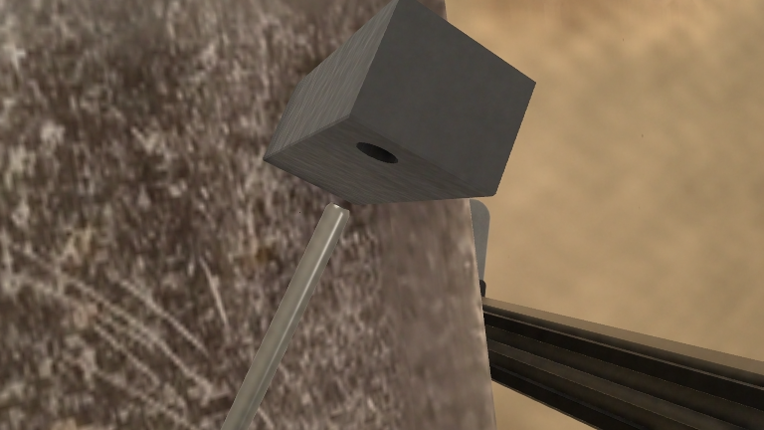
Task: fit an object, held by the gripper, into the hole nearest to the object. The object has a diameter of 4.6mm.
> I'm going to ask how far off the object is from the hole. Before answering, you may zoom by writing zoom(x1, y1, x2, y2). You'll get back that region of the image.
zoom(230, 90, 480, 340)
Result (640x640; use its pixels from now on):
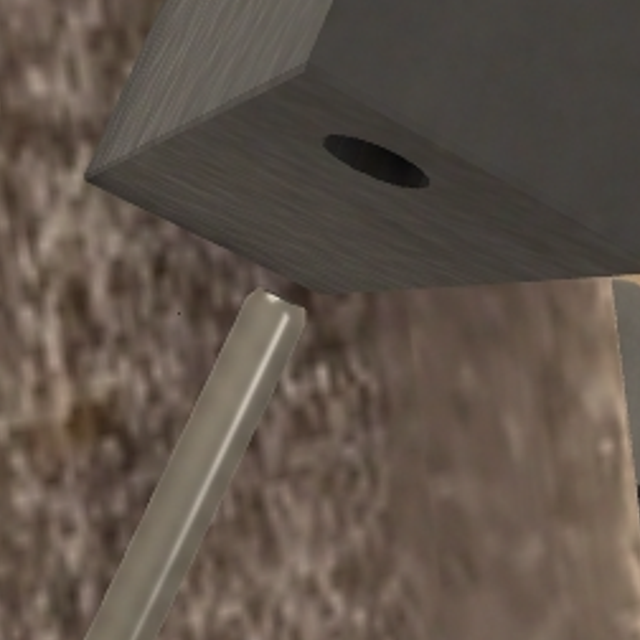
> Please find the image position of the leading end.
(282, 297)
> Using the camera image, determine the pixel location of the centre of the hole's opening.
(375, 162)
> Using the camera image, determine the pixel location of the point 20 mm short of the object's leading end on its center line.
(162, 549)
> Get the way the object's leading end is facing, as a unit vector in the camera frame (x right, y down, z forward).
[0.43, -0.90, -0.05]
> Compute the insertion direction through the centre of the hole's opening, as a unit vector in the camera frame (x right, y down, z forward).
[0.37, -0.91, 0.17]
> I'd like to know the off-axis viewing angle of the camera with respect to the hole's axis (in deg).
74.2°
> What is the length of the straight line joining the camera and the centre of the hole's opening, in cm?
9.6 cm
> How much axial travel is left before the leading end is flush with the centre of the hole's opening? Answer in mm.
11.0 mm
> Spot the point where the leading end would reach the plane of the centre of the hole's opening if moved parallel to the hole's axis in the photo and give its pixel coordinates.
(340, 158)
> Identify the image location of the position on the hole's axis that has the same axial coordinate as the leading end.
(316, 305)
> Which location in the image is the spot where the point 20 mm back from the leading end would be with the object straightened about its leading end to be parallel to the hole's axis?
(170, 564)
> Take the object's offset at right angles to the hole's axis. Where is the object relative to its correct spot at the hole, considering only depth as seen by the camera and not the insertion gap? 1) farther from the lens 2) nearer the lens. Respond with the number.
1
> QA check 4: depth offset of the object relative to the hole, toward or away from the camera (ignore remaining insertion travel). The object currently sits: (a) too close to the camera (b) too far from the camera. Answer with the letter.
b
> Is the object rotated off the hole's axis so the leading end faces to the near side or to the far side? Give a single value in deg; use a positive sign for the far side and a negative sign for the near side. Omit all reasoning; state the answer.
-12.7
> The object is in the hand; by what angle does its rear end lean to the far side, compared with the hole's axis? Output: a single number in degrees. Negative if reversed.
12.7
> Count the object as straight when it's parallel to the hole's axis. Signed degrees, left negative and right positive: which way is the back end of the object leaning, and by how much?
-2.9°
